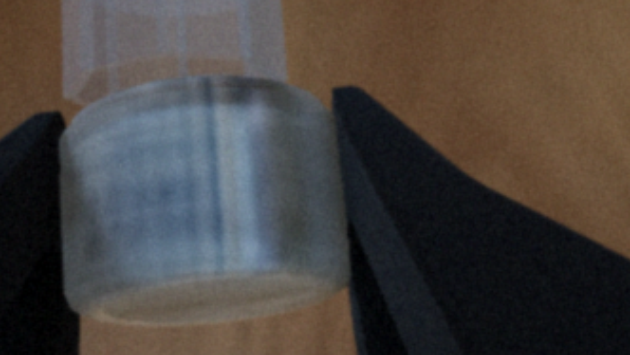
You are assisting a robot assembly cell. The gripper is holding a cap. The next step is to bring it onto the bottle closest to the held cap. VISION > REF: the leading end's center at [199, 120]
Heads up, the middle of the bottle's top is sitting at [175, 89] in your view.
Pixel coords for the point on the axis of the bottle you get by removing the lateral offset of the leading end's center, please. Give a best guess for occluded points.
[176, 121]

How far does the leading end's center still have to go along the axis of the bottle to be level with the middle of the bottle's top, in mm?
4 mm

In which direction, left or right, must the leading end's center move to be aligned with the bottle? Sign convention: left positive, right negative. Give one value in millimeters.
2

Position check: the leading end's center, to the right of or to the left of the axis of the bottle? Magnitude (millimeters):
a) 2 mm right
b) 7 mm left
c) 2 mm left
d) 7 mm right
a

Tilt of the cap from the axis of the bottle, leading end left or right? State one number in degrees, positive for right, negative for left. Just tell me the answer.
-1

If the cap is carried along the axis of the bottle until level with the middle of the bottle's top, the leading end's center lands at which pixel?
[197, 88]

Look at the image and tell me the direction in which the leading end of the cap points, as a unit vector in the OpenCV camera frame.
[-0.09, -0.92, 0.39]

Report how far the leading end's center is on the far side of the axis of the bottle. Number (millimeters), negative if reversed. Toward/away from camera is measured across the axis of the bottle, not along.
0

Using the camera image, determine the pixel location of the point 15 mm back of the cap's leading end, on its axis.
[208, 259]

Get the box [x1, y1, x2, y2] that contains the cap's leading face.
[70, 71, 324, 160]

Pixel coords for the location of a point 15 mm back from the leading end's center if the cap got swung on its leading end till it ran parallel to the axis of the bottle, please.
[206, 261]

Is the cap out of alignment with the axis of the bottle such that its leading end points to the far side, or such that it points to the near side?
Far side

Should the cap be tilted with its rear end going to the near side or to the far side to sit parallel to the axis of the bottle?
Far side
